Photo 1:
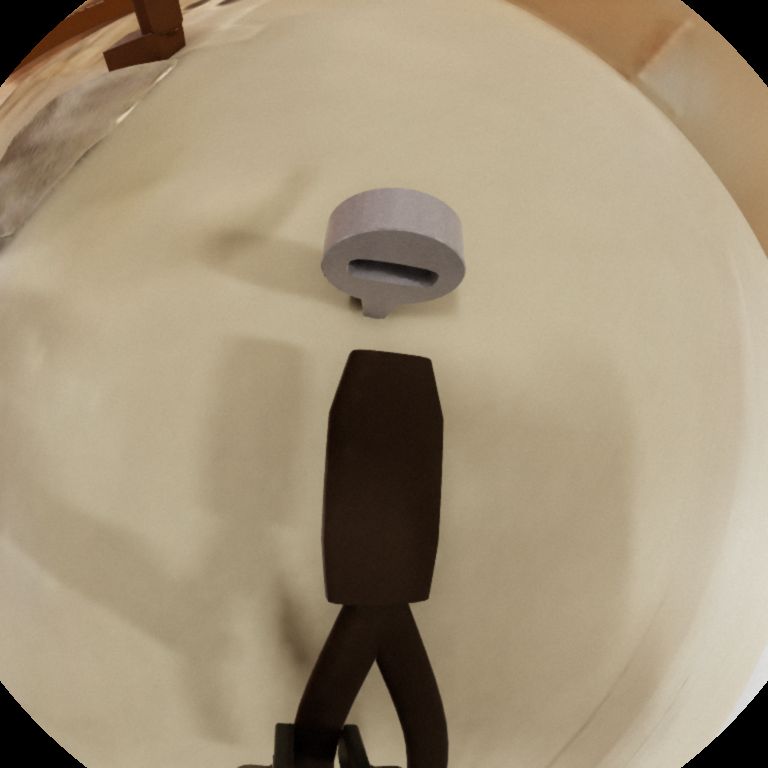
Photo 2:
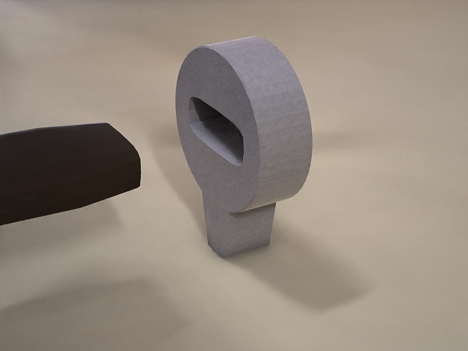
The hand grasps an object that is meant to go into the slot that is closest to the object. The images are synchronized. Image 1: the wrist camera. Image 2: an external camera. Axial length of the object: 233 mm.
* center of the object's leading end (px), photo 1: (389, 357)
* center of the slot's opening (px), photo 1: (393, 273)
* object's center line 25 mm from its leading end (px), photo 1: (387, 431)
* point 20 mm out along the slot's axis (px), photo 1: (390, 322)
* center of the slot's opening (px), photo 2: (215, 130)
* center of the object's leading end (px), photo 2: (121, 153)
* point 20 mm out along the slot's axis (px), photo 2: (159, 143)
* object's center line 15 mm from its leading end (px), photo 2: (76, 163)
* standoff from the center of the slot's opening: 32.9 mm
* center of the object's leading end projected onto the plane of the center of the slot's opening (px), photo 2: (215, 132)
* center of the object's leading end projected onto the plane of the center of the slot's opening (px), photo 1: (393, 274)
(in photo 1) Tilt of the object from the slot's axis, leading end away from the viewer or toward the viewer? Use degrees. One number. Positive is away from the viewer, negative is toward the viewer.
1
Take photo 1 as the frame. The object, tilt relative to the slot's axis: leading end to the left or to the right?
left
